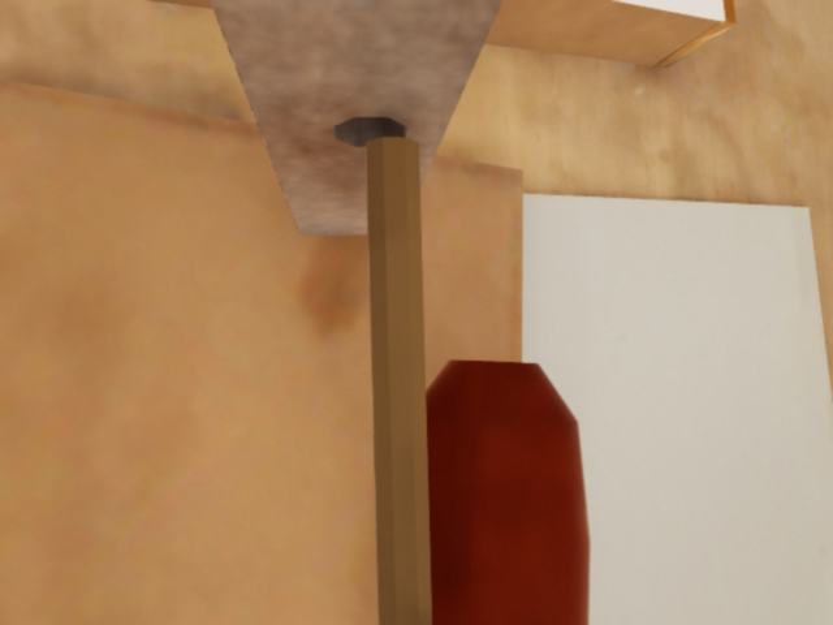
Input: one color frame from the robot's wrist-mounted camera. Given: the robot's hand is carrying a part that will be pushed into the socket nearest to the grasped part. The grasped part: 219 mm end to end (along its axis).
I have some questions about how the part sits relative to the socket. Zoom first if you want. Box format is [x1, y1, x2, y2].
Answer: [250, 70, 510, 330]
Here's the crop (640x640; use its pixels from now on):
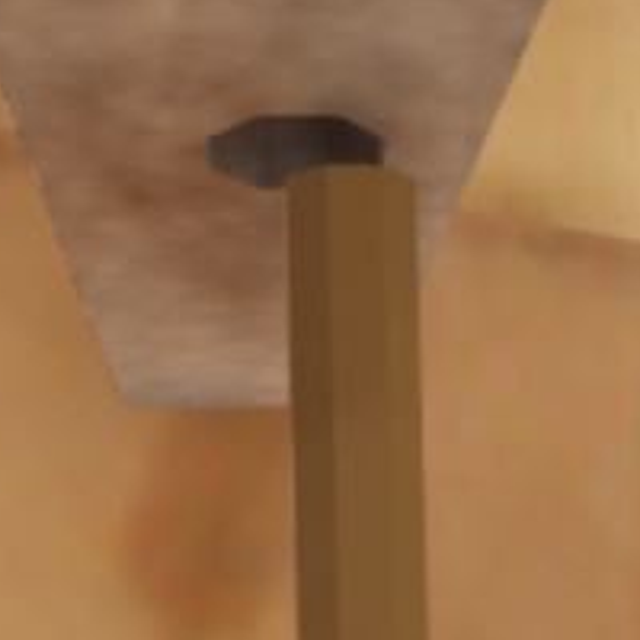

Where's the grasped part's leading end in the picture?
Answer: x=348, y=186

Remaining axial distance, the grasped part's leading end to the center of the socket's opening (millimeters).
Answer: 4 mm

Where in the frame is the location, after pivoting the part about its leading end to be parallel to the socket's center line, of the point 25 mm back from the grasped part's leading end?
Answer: x=362, y=562

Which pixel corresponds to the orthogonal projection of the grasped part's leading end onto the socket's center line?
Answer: x=298, y=209

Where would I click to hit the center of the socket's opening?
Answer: x=296, y=154

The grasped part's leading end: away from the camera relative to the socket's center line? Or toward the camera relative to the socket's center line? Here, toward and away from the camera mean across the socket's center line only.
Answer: toward

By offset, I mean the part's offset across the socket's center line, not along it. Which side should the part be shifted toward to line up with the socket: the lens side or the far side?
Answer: the far side

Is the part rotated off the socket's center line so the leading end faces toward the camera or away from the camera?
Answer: toward

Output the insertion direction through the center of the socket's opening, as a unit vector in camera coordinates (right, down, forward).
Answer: [-0.04, -1.00, 0.08]

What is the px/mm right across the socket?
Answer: 14.4

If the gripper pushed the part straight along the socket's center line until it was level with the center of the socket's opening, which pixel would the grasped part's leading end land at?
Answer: x=346, y=128
